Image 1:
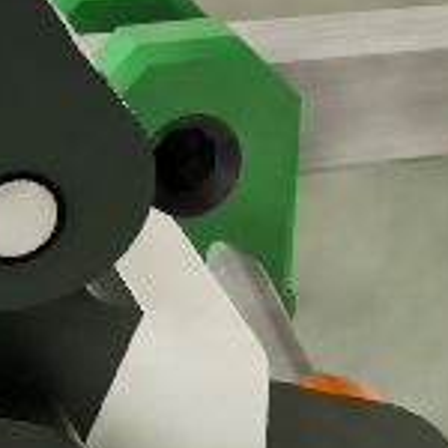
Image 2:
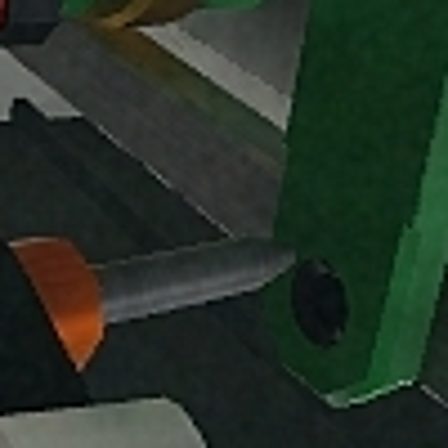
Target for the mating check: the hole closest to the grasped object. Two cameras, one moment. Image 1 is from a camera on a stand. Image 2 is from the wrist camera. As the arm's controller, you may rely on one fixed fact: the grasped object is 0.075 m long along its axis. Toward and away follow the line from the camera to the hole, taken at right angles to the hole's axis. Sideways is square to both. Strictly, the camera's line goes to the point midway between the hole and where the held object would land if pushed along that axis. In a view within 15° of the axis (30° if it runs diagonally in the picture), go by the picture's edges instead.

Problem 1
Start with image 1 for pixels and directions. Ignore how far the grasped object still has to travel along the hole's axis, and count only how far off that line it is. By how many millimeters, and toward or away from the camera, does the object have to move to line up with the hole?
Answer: 5.8 mm toward the camera.

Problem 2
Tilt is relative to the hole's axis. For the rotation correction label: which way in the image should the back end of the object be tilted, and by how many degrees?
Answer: Right, 9°

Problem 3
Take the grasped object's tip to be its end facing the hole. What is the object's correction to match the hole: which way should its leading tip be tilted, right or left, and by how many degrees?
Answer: Left, 9 degrees

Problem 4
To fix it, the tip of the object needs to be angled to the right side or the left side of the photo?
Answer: It needs to be angled to the left side.
